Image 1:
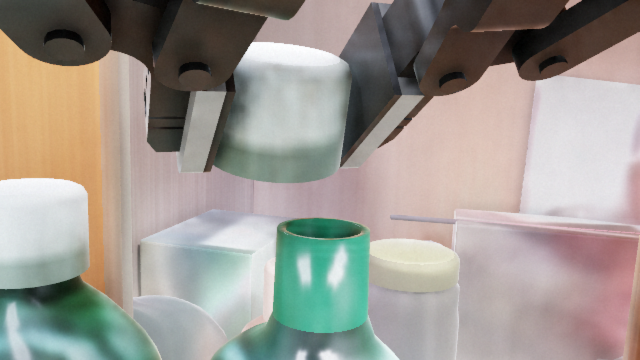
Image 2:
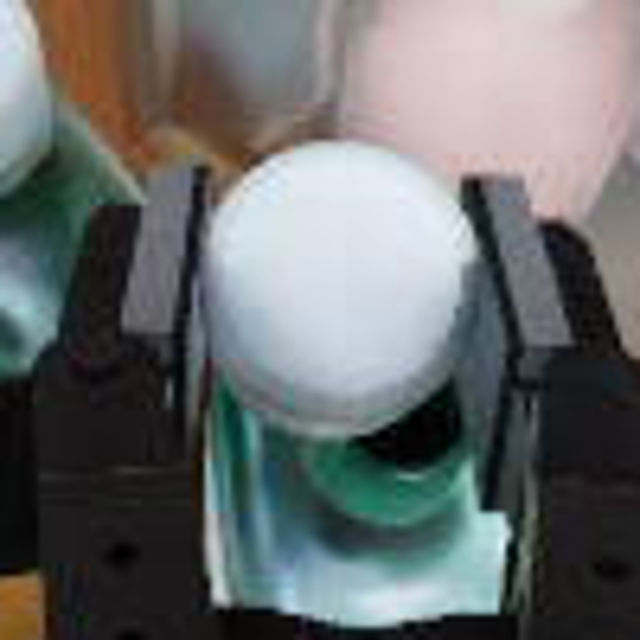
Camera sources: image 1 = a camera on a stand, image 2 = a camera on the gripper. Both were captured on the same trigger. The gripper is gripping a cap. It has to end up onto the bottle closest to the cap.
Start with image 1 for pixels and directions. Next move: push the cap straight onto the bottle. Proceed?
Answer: No. Swing the cap's rear end 4 deg to the left and 13 deg away from the viewer, pivoting on its lower end. Move the cap 0.0122 m to the right. Then slide it straight on.
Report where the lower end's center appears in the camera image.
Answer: [273, 156]
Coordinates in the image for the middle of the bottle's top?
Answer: [323, 228]
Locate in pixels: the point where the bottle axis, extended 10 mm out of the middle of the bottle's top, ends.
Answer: [325, 186]
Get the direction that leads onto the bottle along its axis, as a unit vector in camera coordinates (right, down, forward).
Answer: [-0.04, 0.99, 0.16]
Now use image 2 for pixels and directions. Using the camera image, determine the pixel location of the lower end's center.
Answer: [328, 311]
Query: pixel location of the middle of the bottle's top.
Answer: [403, 399]
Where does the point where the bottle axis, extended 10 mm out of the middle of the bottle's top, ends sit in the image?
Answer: [413, 373]
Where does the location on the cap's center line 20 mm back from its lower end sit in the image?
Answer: [340, 282]
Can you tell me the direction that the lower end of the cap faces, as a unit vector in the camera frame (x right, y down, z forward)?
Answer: [0.03, 0.19, 0.98]
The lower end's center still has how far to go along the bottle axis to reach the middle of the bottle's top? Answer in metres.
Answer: 0.0165 m
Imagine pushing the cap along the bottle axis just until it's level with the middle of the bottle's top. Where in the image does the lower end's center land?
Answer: [319, 359]
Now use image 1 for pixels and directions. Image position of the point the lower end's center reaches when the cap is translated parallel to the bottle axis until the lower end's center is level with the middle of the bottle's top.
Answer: [272, 225]
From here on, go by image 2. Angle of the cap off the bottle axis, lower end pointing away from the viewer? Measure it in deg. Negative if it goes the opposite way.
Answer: 13
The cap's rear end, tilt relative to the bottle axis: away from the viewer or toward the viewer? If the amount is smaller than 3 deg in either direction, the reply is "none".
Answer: toward
